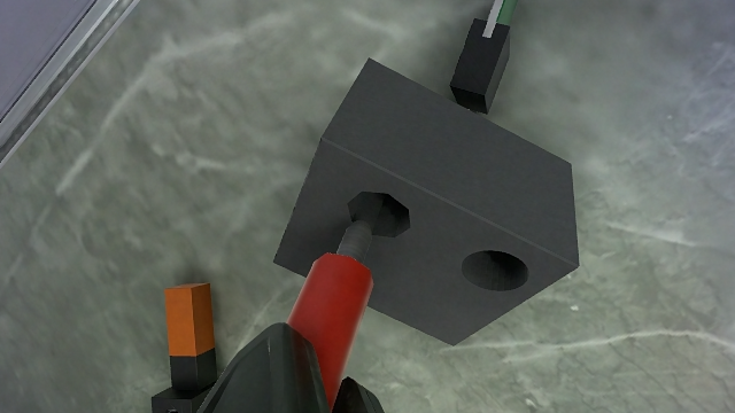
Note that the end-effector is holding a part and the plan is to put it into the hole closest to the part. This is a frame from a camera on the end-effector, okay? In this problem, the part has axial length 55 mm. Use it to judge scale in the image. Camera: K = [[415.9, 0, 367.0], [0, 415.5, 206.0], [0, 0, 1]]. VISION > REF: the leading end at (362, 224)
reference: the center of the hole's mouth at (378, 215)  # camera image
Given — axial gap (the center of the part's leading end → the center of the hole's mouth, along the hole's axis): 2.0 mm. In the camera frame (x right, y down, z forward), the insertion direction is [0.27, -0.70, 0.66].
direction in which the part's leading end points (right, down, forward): [0.28, -0.71, 0.65]
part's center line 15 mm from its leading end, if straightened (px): (341, 279)
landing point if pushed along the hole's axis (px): (365, 218)

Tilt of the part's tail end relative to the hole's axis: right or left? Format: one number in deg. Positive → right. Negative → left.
0

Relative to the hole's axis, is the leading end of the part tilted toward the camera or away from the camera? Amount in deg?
1° toward

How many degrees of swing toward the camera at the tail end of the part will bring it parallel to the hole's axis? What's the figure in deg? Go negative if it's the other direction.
1

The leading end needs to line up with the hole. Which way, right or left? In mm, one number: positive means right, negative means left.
2.6

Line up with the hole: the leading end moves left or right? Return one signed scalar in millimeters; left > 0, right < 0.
-2.6

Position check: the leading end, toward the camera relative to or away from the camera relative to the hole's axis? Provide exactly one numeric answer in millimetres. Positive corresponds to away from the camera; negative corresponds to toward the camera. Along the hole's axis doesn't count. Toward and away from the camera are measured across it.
2.6
